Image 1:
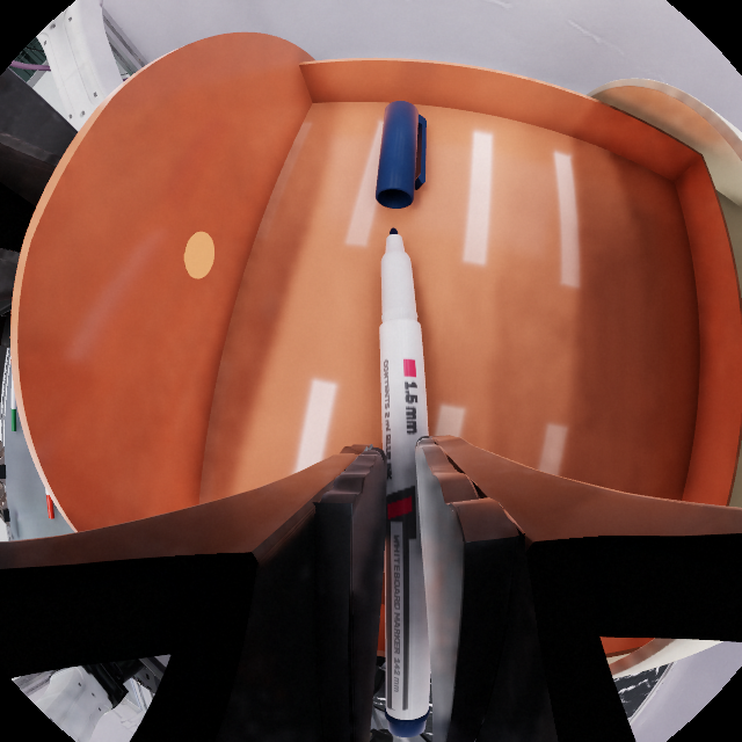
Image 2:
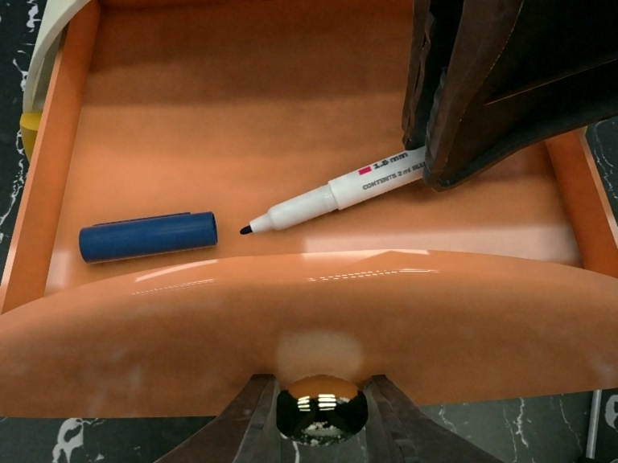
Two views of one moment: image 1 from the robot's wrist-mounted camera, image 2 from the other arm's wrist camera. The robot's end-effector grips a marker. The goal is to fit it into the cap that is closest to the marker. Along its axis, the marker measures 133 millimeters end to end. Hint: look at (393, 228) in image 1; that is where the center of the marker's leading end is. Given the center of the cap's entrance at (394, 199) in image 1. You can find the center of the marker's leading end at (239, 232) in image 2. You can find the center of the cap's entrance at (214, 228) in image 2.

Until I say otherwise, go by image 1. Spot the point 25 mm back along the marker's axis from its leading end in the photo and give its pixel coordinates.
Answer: (398, 300)
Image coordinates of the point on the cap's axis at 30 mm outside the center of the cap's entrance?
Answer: (385, 295)
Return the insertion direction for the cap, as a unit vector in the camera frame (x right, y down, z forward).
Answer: [0.10, -0.99, 0.09]
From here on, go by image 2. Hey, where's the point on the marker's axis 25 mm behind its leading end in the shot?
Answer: (311, 204)
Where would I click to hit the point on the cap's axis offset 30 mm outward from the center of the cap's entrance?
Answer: (309, 216)
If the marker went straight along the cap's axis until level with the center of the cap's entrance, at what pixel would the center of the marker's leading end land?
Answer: (217, 235)
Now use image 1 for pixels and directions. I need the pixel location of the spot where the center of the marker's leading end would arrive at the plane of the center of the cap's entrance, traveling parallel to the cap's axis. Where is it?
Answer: (395, 208)
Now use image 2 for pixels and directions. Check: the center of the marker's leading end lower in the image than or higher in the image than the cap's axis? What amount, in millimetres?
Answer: lower, 2.5 mm
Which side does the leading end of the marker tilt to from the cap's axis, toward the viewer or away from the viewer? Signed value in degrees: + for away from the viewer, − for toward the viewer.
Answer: 7
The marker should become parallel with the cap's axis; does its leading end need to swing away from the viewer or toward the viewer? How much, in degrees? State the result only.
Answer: toward, 7°
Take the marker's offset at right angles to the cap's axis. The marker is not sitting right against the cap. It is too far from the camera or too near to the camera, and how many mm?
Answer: Too far from the camera, by 4.0 mm.
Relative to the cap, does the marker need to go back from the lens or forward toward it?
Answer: Forward toward the lens, 4.0 mm.
